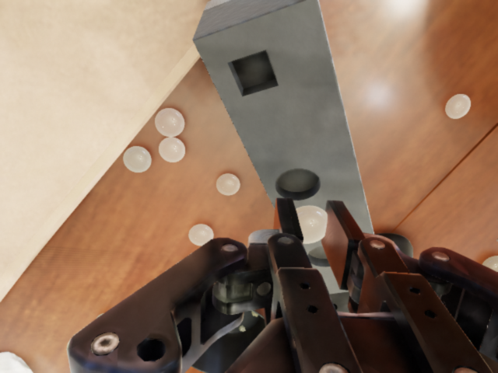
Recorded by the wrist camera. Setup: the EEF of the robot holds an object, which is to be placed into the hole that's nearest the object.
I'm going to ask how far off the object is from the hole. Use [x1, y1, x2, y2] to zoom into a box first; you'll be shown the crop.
[240, 120, 350, 230]
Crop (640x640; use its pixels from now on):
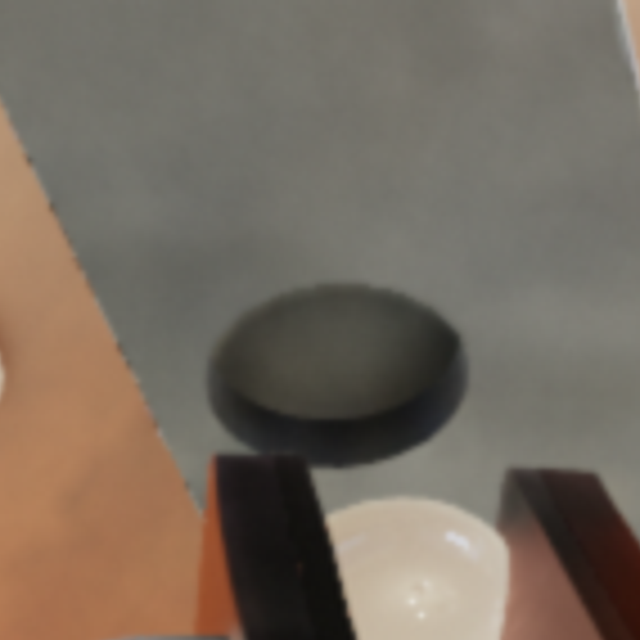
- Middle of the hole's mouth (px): (335, 380)
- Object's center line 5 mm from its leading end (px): (394, 617)
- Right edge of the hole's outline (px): (469, 373)
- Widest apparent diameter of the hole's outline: 264 px
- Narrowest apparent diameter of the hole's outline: 183 px
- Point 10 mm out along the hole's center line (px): (339, 464)
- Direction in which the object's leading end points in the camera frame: [-0.01, -0.62, 0.79]
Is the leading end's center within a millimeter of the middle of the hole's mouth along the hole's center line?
No
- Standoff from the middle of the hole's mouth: 0.0237 m
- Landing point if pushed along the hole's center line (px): (373, 359)
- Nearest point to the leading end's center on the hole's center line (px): (344, 592)
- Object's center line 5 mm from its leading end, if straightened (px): (389, 622)
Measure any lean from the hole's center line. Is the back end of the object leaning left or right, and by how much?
Right, 5°
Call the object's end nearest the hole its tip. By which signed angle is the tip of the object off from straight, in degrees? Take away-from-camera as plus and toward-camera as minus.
+6°
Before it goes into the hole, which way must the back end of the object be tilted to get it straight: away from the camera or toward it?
The back end must be tilted 6° away from the camera.
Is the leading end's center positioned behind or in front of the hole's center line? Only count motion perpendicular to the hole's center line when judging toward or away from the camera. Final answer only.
In front
